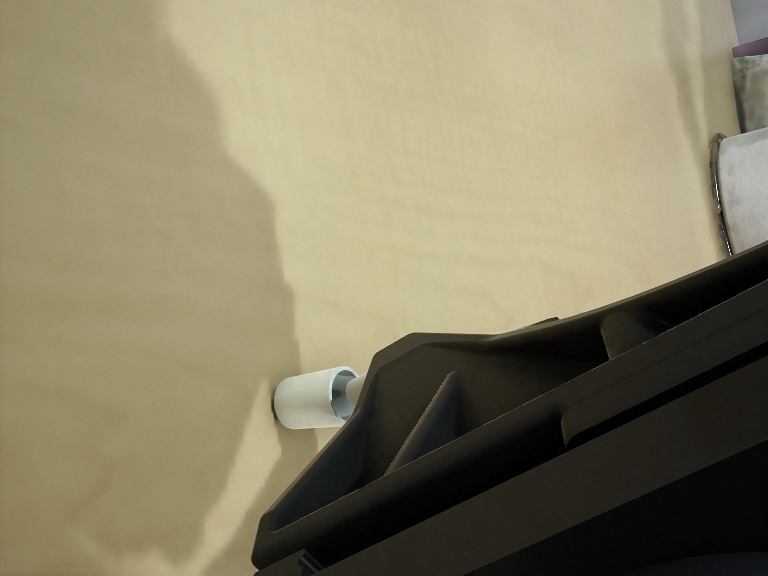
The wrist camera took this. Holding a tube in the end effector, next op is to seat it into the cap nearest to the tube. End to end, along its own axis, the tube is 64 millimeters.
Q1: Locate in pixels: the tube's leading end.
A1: (353, 393)
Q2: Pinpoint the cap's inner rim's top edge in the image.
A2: (344, 370)
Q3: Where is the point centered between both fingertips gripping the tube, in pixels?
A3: (420, 371)
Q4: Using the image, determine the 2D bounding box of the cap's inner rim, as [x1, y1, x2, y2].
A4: [331, 370, 362, 421]
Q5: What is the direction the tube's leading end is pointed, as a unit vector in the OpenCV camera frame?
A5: [-0.76, 0.21, 0.61]
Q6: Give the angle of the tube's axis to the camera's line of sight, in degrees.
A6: 49
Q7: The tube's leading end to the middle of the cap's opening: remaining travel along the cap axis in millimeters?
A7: 3.0 mm
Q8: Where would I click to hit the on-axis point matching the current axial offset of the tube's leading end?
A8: (357, 394)
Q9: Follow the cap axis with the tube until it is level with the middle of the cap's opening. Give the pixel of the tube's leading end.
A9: (343, 394)
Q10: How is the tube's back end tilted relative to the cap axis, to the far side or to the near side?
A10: near side
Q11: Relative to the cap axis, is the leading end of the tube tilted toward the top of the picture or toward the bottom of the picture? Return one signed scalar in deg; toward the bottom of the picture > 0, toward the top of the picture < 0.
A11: 2
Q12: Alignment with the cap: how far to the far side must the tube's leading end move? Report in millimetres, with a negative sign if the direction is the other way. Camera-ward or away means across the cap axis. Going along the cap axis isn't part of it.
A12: 1.6
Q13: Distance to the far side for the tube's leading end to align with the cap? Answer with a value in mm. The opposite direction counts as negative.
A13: 1.6
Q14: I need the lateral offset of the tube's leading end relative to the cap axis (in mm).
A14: 1.6
